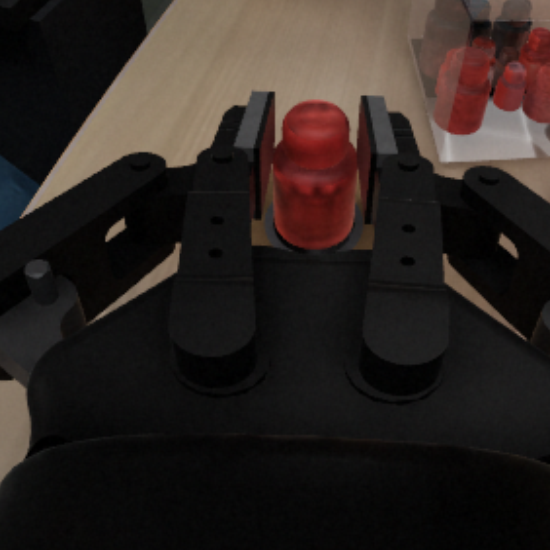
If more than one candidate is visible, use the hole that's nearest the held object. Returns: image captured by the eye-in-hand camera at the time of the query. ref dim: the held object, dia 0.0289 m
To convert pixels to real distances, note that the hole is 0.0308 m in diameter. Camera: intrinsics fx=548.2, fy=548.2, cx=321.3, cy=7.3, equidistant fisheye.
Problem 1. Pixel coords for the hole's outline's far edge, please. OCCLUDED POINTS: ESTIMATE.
(314, 190)
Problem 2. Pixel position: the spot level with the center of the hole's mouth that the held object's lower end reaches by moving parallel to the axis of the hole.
(313, 229)
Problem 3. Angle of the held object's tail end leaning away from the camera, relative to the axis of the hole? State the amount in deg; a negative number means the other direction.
0
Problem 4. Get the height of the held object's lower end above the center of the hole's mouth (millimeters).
7.9
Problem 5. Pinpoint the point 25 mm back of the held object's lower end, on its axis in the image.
(314, 175)
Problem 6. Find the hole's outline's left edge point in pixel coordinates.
(273, 220)
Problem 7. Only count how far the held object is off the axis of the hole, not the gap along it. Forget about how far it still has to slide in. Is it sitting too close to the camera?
Yes
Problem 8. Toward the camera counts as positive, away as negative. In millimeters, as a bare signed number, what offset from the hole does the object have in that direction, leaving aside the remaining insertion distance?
3.5
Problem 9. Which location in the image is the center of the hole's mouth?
(313, 222)
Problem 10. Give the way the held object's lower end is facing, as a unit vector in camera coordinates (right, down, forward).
[-0.02, 0.84, 0.54]
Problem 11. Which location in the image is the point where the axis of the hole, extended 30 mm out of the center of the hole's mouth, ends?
(315, 173)
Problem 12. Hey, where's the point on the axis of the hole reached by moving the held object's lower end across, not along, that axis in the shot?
(314, 210)
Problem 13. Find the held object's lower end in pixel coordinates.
(314, 217)
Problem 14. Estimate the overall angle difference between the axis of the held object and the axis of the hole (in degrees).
1
